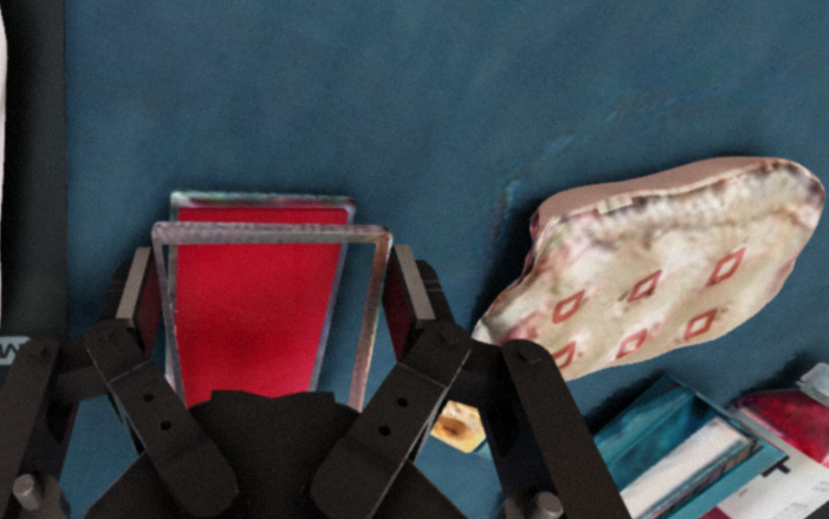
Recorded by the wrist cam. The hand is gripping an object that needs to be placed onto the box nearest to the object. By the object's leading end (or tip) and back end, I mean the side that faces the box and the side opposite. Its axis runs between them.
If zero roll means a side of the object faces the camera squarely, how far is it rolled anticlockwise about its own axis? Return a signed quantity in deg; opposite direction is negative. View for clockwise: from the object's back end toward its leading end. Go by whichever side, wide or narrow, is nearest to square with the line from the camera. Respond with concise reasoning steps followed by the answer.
Across its leading end, its midline runs from (172, 355) to (369, 357)
Square to the camera, that would run from (172, 357) to (369, 354)
So it's rolled about 2° clockwise
=> -2
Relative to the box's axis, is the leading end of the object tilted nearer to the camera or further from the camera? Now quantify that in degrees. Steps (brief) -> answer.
Leading end at (269, 356)
10 mm back along its center line: (269, 374)
If it were straight, that would be at (275, 372)
The difference has a component of 0.5 px further from the camera
At about 1.83 px/mm, that's 0.5 / 1.83 = 0.3 mm
Its back end leans asin(0.3 / 10) = 2° that way, so its leading end points nearer to the camera
=> 2 degrees nearer
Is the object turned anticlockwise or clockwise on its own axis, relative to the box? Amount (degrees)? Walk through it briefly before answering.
Across its leading end, its midline runs from (172, 355) to (369, 357)
Matched to the box, that would run from (171, 345) to (366, 366)
So it's rolled about 8° anticlockwise
=> 8 degrees anticlockwise
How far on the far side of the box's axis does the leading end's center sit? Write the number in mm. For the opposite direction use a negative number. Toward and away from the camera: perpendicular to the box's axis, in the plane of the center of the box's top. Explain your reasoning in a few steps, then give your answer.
Leading end at (269, 356), box at (252, 324)
Gap along the axis ≈ 27.6 mm
Pushed straight on, it lands at (253, 317)
Its miss has a component of 5.4 px nearer to the camera
Scale that way ≈ 1.69 px/mm
Offset = 5.4 / 1.69 = 3.2 mm
=> -3.2
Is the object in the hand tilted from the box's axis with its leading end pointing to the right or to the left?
right
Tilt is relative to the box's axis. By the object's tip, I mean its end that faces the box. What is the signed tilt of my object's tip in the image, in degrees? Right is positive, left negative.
15°
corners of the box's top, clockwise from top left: (179, 209), (349, 210), (305, 408), (170, 419)
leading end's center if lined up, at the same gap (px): (267, 363)
